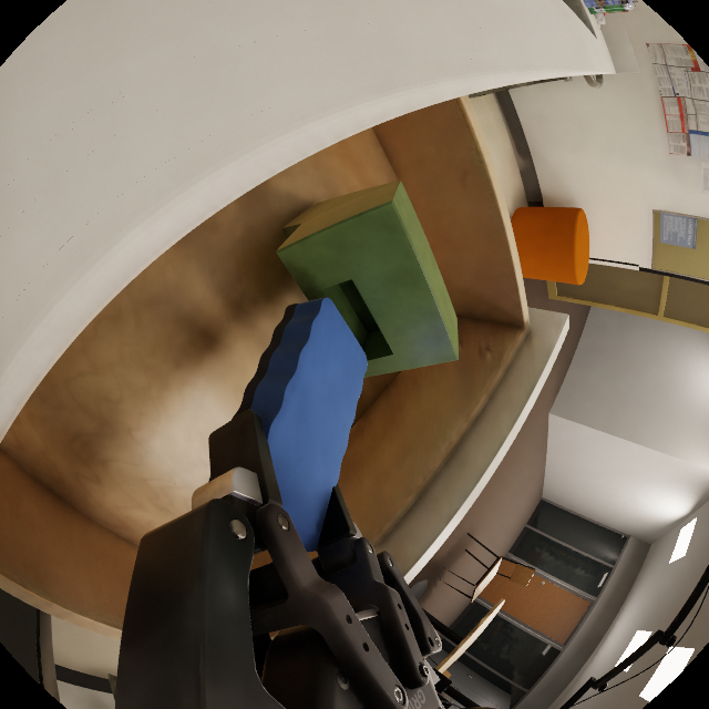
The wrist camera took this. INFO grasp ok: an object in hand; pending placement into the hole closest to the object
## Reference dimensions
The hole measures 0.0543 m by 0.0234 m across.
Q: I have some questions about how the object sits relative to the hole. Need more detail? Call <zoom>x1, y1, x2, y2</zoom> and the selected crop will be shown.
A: <zoom>160, 230, 510, 580</zoom>
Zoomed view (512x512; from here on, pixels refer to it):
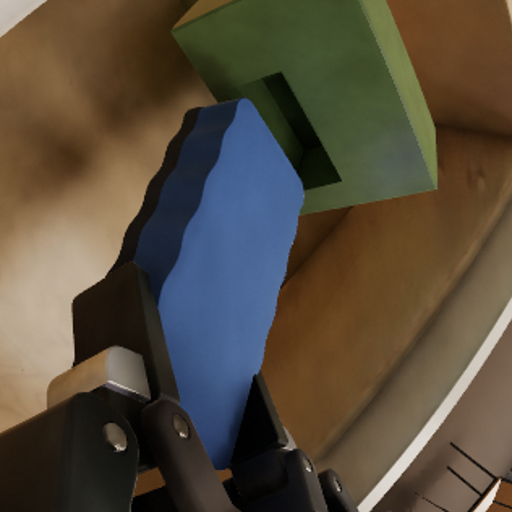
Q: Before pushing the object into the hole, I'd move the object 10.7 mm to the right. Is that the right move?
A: Not yet. Tilt the object's tail end 7 deg toward the viewer, pivoting on its leading end. Turn it 4 deg anticlockwise, as seen from its tail end. Then make that move, and push it straight in.
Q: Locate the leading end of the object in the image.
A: (252, 147)
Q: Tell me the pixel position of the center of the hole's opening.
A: (287, 138)
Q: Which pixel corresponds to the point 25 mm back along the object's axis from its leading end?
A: (232, 203)
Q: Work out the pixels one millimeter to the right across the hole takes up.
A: 2.7
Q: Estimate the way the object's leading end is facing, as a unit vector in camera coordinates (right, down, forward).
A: [0.23, -0.77, 0.59]
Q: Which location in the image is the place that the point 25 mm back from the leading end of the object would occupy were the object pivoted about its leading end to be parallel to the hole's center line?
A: (232, 197)
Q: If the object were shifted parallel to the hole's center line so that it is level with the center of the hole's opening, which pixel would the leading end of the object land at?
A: (260, 129)
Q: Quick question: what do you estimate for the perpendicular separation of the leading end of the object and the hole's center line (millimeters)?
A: 10.8
